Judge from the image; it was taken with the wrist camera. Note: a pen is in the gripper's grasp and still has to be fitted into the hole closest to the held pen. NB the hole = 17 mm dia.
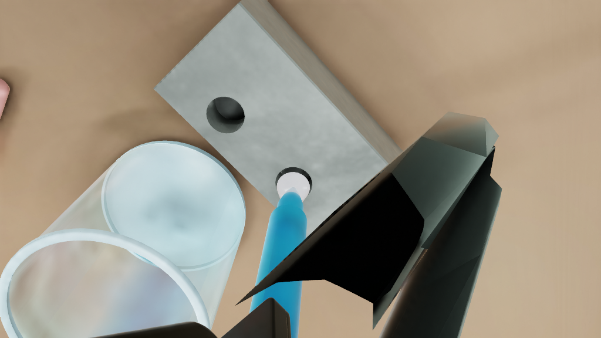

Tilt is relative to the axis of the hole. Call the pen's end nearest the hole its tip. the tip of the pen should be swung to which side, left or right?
right
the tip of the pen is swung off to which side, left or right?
left
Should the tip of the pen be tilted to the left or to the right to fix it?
The tip should be tilted to the right.
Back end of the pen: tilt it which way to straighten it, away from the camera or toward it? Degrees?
Away from the camera, 4°
